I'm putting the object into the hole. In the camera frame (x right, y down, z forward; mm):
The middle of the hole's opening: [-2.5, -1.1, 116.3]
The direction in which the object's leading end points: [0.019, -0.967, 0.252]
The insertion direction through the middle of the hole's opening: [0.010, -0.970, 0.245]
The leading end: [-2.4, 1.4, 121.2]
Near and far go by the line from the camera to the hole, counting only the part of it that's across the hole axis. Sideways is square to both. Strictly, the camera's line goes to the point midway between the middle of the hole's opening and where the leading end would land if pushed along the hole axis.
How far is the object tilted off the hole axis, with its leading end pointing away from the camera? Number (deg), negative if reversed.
0

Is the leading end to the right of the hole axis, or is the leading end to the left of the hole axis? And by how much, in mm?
0 mm

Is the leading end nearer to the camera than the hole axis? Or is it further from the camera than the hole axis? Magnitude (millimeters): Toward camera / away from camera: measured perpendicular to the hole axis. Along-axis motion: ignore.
further, 5 mm
